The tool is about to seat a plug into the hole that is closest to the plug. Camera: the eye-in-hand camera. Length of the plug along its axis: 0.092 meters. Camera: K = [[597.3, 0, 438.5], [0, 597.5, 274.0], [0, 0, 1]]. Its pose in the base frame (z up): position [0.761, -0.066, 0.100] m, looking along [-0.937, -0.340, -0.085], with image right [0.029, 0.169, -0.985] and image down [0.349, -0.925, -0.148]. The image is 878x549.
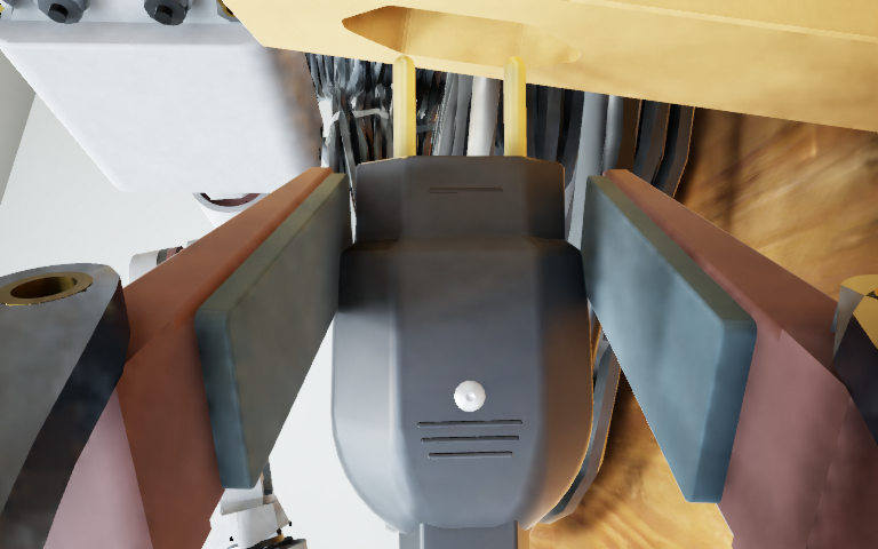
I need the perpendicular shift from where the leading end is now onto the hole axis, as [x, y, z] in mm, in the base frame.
[-0.4, -0.1, 0.2]
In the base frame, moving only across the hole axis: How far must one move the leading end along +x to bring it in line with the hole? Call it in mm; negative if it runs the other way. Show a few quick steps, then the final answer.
Move right ≈ -0.3 mm, along [0.06, 0.02, -1.00]
Move to the far side ≈ 0.4 mm, along [-0.94, -0.33, -0.06]
x: -0.3 × 0.06 + 0.4 × -0.94 = -0.4 mm
Answer: -0.4
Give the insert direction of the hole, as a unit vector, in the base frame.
[-0.33, 0.95, 0.00]
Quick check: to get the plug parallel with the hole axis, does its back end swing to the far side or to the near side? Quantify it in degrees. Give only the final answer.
1° to the far side
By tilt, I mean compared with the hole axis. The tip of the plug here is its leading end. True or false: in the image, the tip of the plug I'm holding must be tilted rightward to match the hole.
True
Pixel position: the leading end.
(459, 57)
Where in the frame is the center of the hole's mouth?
(460, 40)
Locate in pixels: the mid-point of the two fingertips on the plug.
(465, 225)
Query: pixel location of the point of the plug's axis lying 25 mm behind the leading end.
(460, 203)
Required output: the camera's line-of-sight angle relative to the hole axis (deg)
70
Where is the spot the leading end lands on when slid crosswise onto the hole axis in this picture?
(457, 58)
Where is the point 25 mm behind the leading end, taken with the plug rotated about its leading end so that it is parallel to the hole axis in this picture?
(437, 202)
